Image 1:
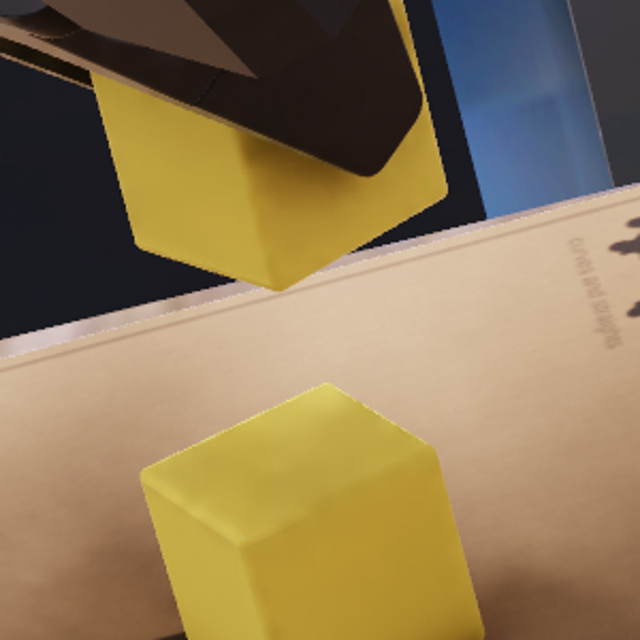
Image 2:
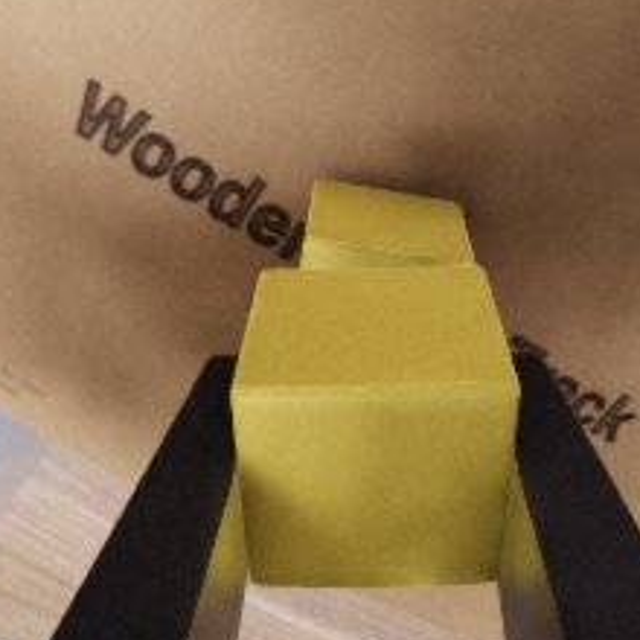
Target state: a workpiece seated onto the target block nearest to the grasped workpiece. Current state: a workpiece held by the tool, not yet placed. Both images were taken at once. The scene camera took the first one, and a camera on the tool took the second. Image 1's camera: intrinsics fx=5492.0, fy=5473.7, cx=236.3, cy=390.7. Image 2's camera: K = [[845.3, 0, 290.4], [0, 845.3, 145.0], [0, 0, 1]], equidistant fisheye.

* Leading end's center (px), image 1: (292, 223)
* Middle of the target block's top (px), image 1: (284, 457)
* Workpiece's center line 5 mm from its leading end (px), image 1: (282, 183)
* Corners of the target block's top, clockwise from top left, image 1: (133, 469), (328, 377), (439, 445), (238, 541)
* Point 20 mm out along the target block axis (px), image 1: (240, 299)
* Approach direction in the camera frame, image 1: [0.24, 0.87, 0.43]
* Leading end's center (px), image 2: (372, 361)
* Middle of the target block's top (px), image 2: (375, 327)
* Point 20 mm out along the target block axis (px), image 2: (376, 404)
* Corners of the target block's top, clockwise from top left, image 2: (304, 236), (479, 265), (438, 408), (278, 382)
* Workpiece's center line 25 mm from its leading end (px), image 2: (375, 499)
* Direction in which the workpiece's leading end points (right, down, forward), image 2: [0.07, -0.29, 0.95]
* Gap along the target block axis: 24 mm
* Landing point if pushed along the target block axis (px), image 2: (372, 270)
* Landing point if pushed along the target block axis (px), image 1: (345, 416)
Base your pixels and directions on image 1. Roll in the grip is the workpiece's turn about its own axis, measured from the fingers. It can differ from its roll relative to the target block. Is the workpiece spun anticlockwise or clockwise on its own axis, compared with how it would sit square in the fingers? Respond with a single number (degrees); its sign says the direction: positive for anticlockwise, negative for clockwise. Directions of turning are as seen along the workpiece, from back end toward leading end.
1
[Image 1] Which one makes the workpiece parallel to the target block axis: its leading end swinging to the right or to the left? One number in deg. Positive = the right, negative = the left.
1
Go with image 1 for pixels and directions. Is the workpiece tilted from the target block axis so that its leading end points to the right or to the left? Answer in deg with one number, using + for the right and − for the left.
-1
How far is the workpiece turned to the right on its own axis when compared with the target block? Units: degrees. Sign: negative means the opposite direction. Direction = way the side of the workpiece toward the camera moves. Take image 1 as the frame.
12
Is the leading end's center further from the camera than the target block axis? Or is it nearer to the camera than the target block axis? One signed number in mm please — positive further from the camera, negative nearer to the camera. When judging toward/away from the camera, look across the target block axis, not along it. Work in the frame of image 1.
6
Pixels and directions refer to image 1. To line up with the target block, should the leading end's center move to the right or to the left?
Left
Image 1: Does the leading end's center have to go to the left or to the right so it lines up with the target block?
Left
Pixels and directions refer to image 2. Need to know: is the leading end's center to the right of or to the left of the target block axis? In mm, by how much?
0 mm
